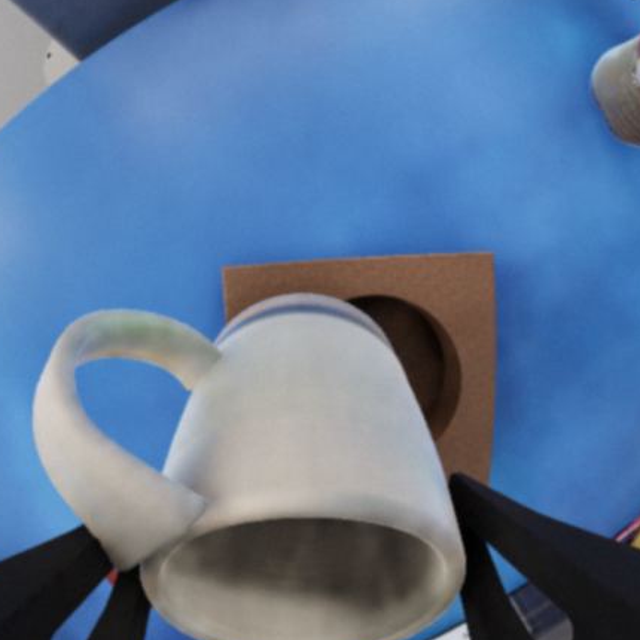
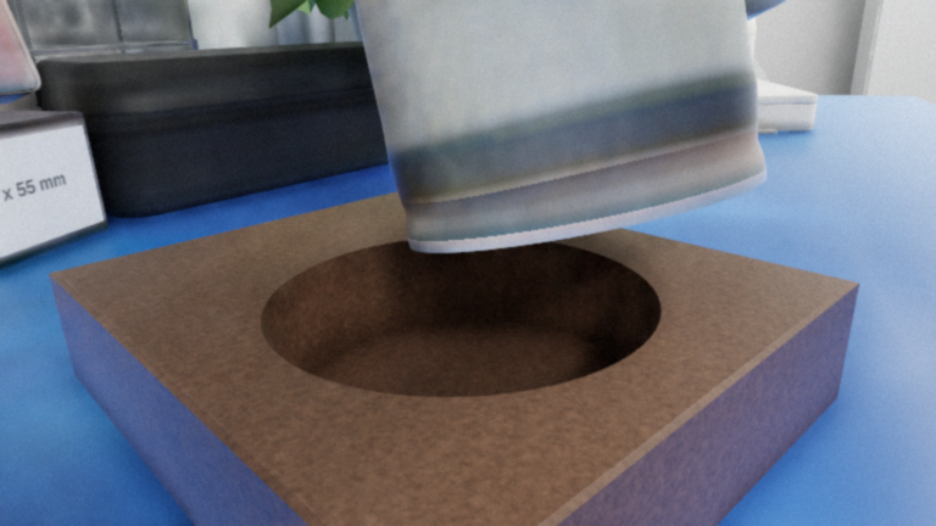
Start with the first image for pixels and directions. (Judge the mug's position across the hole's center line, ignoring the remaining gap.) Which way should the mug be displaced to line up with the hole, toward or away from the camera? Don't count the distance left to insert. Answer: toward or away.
away
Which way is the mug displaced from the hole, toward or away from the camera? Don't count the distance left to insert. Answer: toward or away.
toward
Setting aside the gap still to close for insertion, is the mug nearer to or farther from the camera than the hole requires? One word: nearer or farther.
nearer
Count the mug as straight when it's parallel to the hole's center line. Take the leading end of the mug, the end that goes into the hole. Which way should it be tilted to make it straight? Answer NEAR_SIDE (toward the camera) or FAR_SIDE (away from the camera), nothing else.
FAR_SIDE
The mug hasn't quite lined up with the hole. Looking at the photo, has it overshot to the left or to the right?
It has overshot to the left.
